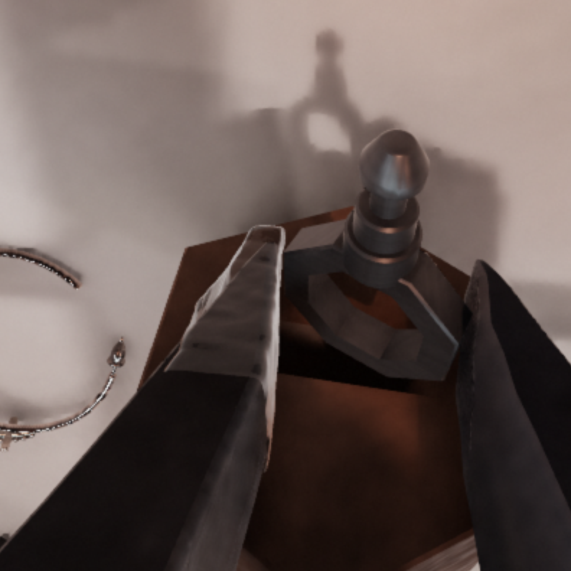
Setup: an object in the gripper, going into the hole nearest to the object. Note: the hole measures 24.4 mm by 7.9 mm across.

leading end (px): [364, 345]
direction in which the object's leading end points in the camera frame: [-0.03, 0.69, 0.72]
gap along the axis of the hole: 7.5 mm
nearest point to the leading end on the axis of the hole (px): [349, 324]
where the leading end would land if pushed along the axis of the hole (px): [354, 376]

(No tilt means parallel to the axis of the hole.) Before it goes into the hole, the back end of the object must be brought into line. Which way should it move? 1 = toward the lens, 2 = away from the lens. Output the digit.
2

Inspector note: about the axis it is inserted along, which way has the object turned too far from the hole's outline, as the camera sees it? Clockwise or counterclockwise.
clockwise

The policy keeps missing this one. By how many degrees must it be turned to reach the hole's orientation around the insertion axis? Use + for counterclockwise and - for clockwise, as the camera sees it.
25°

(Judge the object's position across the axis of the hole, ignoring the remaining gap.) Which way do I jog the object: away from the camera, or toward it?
away

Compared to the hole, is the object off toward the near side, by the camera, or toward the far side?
Toward the near side, 2.3 mm.

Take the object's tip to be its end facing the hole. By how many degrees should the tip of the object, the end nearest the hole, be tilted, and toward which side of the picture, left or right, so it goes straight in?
4° to the left

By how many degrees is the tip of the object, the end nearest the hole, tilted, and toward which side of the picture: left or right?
4° to the right

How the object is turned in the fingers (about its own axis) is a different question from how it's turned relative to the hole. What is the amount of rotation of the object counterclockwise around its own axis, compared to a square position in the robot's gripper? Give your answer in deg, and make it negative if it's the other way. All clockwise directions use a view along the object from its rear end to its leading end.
-27
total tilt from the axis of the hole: 8°
